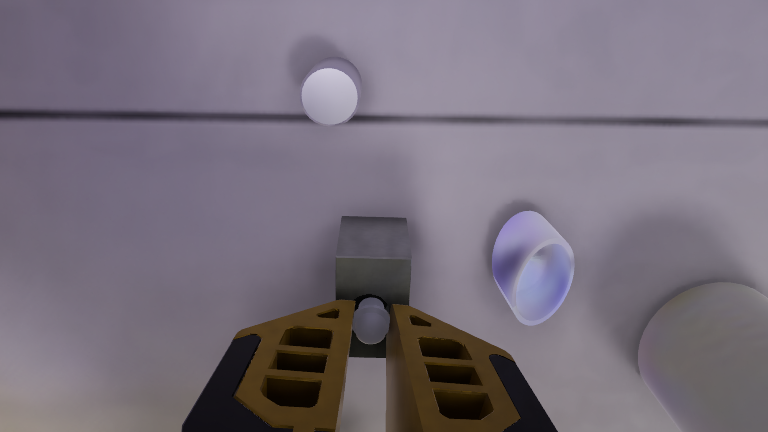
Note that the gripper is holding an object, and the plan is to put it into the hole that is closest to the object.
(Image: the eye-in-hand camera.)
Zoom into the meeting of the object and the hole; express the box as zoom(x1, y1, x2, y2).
zoom(310, 260, 410, 360)
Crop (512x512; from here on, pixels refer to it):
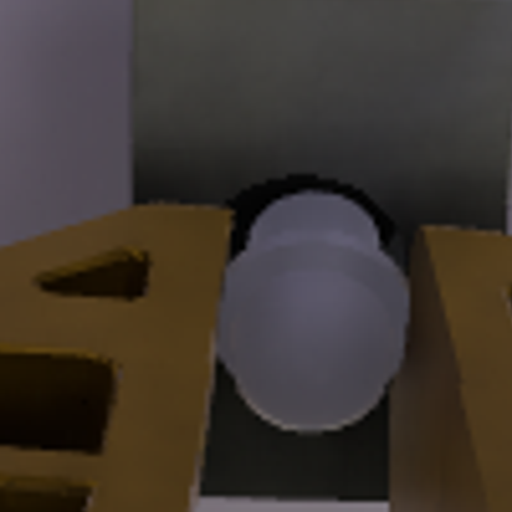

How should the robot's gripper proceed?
Swing the object's back end 6° toward the viewer, pivoting on its leading end. Shift the object 1 mm to the left and 2 mm away from the viewer. Then guide it straight in.

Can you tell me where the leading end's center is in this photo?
(314, 246)

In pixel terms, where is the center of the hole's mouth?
(301, 267)

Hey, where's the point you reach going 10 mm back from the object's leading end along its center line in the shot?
(311, 358)

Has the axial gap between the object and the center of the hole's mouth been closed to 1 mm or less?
Yes

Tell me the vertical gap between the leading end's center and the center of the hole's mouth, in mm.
1

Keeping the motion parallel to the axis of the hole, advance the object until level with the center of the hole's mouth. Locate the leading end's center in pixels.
(314, 241)

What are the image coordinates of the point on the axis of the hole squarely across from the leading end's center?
(301, 272)

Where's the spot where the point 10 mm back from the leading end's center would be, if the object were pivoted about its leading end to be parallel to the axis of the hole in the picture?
(313, 341)

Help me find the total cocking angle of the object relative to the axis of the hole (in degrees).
6
